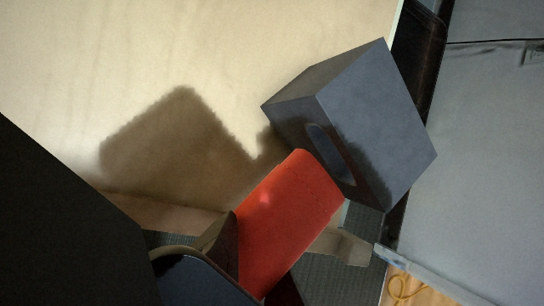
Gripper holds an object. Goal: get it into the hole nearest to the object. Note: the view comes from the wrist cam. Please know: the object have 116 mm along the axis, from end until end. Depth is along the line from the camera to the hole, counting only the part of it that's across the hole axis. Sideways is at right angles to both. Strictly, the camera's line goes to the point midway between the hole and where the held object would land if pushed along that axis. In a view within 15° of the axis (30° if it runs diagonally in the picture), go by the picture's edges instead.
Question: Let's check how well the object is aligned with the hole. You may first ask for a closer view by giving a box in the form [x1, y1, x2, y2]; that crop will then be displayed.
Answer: [150, 56, 400, 306]
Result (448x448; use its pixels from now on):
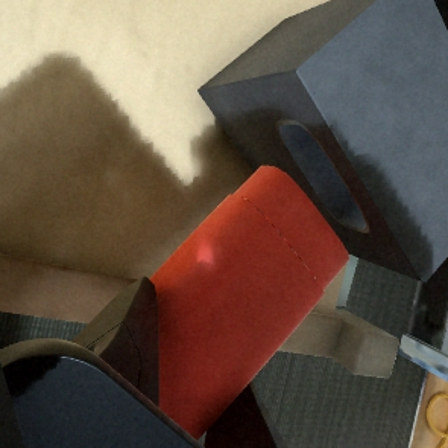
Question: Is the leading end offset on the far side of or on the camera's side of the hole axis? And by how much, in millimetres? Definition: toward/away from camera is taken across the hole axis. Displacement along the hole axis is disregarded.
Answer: camera's side, 2 mm
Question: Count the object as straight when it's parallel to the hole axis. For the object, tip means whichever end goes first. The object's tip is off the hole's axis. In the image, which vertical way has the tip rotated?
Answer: Up
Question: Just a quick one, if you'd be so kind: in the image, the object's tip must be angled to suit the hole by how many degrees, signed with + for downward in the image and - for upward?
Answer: +3°
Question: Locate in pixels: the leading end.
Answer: x=306, y=213
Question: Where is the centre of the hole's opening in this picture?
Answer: x=322, y=178
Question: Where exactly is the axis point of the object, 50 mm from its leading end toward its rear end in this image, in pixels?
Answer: x=192, y=339
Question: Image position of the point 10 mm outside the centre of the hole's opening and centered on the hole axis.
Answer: x=301, y=198
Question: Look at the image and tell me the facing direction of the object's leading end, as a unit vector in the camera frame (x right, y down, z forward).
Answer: [0.69, -0.68, 0.26]
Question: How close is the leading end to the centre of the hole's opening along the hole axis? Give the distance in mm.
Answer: 13 mm
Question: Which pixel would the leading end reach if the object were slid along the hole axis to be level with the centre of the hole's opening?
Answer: x=333, y=186
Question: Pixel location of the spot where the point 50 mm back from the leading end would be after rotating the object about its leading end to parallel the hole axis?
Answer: x=185, y=332
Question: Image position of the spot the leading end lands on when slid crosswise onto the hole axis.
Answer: x=295, y=204
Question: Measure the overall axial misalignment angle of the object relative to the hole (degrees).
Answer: 3°
